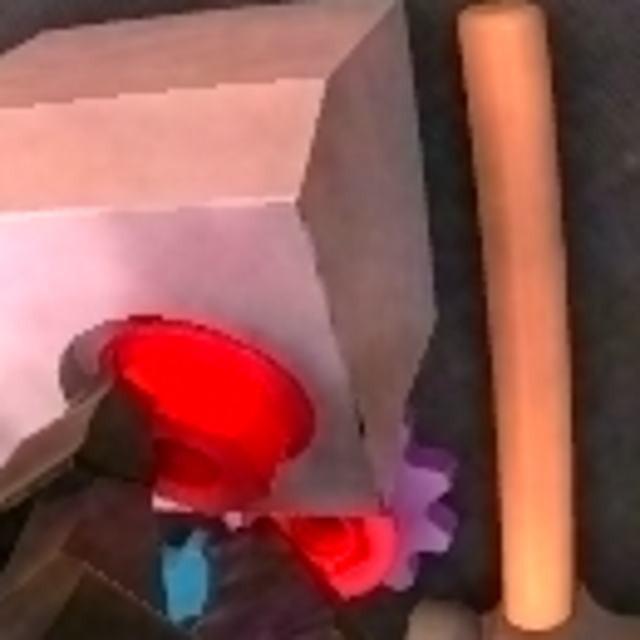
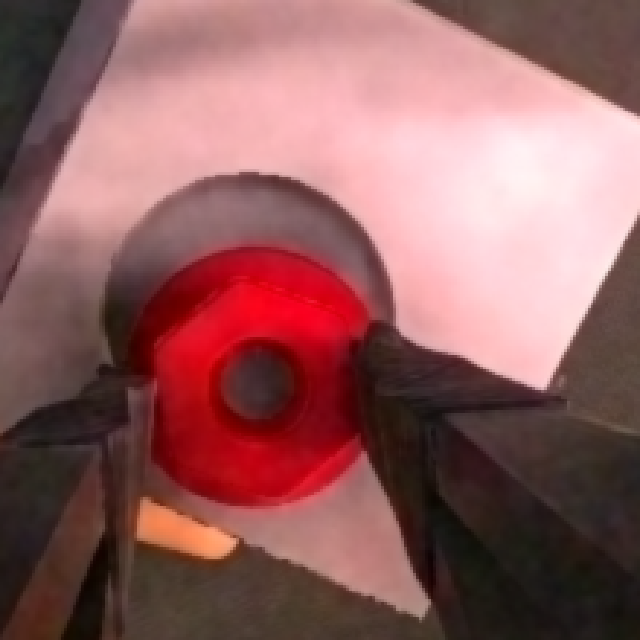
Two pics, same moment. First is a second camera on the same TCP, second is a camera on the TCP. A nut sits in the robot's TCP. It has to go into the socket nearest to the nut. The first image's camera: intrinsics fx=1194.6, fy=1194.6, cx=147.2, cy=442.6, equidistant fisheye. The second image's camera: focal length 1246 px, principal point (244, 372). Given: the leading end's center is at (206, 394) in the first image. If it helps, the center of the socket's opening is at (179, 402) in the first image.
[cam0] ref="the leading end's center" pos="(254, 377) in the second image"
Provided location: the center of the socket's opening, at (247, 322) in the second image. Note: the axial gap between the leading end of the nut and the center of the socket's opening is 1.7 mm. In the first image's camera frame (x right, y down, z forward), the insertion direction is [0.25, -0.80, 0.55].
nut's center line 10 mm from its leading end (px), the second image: (257, 387)

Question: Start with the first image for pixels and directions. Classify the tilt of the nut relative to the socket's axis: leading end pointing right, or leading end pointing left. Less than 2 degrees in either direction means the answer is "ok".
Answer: right

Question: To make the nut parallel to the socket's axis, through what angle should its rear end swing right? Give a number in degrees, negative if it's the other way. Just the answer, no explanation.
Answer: 4
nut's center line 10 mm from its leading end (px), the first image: (186, 449)
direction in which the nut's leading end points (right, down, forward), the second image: [-0.03, -0.11, 0.99]
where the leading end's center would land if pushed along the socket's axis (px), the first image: (209, 386)
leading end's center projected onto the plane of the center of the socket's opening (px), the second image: (254, 375)

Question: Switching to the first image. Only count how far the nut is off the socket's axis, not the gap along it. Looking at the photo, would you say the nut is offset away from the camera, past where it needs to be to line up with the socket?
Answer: No

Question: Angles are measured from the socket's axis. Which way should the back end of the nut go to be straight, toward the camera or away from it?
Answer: Toward the camera, by 5°.

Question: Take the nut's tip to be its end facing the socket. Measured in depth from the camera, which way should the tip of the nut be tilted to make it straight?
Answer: Away from the camera
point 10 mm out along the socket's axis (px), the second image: (249, 336)
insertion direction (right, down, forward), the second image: [-0.03, -0.21, 0.98]
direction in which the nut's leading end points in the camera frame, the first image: [0.32, -0.82, 0.48]

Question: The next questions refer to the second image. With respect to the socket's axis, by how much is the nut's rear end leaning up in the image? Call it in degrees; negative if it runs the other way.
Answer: 6
